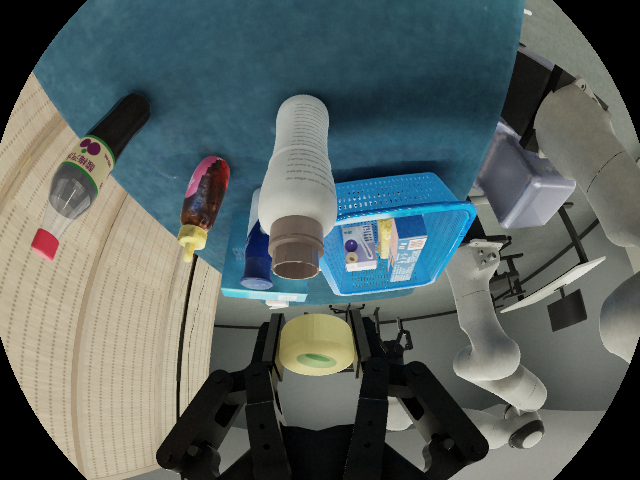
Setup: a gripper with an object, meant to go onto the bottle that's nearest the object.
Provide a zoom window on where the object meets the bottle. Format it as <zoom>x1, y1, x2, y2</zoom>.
<zoom>220, 160, 450, 390</zoom>
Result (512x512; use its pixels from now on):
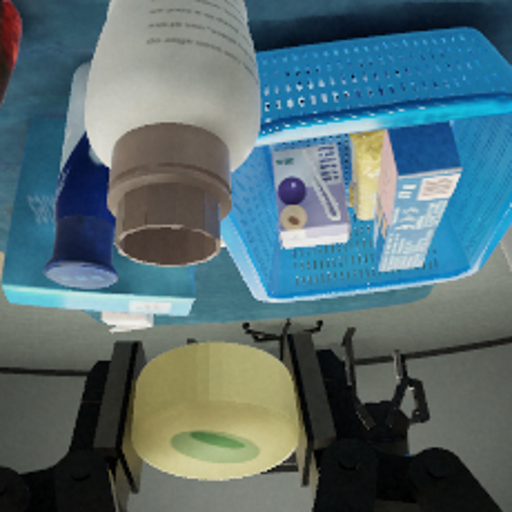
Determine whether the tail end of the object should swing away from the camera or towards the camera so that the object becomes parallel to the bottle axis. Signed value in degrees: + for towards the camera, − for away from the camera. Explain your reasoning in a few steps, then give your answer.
If it were straight, the object would be seen about 83° from end-on
It's seen about 55° from end-on
Its tail end leans 83 - 55 = 28° towards the camera, so its leading end points away from the camera
Final answer: -28
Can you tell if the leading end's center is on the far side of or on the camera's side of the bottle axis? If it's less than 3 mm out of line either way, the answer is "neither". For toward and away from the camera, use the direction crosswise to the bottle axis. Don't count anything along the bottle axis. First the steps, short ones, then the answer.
Leading end at [214, 388], bottle at [168, 247]
Gap along the axis ≈ 47.0 mm
Pushed straight on, it lands at [211, 225]
Its miss has a component of 22.8 px towards the camera
Scale that way ≈ 1.34 px/mm
Offset = 22.8 / 1.34 = 17.0 mm
Final answer: Camera's side
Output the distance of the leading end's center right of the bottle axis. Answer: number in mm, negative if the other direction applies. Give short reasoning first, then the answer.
Leading end at [214, 388], bottle at [168, 247]
Gap along the axis ≈ 47.0 mm
Pushed straight on, it lands at [211, 225]
Its miss has a component of 43.0 px right
Scale that way ≈ 3.27 px/mm
Offset = 43.0 / 3.27 = 13.1 mm
Final answer: 13.1
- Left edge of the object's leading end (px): [136, 386]
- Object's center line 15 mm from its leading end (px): [215, 437]
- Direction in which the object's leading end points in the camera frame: [-0.03, -0.53, 0.85]
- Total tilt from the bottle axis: 27 degrees
